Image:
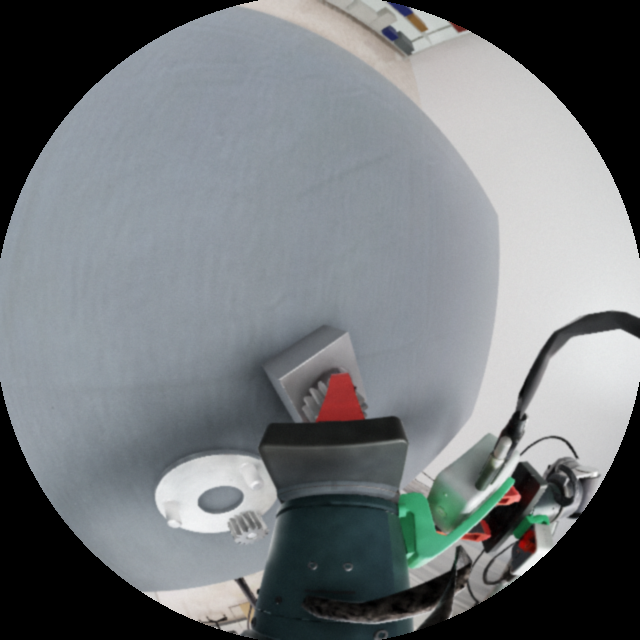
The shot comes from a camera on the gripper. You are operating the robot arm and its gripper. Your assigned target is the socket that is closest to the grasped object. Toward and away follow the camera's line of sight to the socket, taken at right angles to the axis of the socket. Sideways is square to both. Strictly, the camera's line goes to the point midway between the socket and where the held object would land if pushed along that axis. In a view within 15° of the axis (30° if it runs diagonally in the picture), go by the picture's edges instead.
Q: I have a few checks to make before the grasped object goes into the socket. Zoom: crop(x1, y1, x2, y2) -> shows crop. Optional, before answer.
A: crop(240, 340, 370, 470)
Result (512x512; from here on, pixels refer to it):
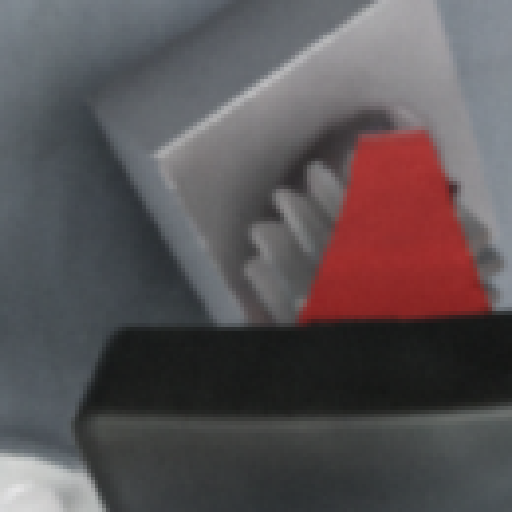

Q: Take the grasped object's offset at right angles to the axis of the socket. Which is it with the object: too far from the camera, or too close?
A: Too close to the camera, 9 mm.

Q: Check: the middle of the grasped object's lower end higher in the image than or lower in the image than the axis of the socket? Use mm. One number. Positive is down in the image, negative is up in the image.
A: 7

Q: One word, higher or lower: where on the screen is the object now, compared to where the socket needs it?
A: lower

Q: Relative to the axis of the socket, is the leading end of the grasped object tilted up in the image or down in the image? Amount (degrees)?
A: up, 11 degrees

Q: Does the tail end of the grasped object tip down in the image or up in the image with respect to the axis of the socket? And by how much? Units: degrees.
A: down, 11 degrees

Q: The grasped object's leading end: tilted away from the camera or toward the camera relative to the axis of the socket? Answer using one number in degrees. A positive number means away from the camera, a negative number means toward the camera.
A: 9

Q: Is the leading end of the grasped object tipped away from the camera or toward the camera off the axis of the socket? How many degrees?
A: away, 9 degrees
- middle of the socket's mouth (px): (359, 210)
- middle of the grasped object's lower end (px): (347, 241)
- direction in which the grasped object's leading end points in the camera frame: [-0.36, -0.22, 0.91]
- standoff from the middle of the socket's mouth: 10 mm
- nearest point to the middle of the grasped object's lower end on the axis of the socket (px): (389, 229)
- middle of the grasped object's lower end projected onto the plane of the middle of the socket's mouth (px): (318, 221)
